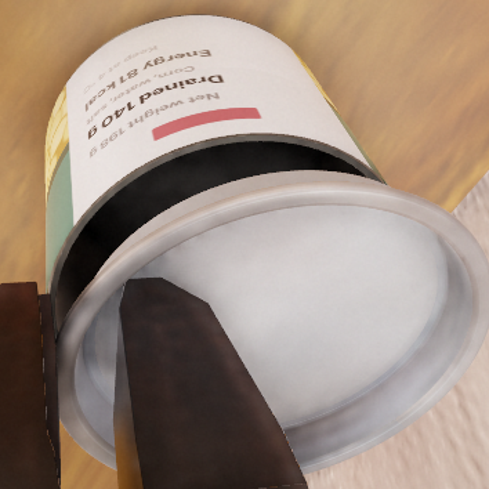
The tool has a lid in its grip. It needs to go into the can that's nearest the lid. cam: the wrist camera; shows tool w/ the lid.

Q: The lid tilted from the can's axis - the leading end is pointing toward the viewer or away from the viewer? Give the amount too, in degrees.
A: 8° toward

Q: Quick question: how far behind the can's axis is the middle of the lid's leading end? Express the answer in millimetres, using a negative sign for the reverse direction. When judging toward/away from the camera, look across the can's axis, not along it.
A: -6

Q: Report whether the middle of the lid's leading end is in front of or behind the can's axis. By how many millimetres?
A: 6 mm in front

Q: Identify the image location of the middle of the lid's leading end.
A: (270, 316)

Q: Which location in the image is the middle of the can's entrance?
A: (238, 297)

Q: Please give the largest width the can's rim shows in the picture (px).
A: 360

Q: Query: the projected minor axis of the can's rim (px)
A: 274

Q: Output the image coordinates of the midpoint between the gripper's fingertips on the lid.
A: (83, 350)

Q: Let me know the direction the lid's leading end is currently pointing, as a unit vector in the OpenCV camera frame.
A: [-0.22, -0.59, 0.78]

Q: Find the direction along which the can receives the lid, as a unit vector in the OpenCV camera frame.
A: [-0.23, -0.46, 0.86]

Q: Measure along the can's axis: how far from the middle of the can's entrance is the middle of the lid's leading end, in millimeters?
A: 14 mm

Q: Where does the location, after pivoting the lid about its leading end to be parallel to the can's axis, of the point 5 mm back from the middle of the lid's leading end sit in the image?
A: (277, 338)

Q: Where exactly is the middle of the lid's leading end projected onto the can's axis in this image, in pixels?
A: (256, 352)

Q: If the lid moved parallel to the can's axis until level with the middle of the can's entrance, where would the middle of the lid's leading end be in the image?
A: (251, 262)
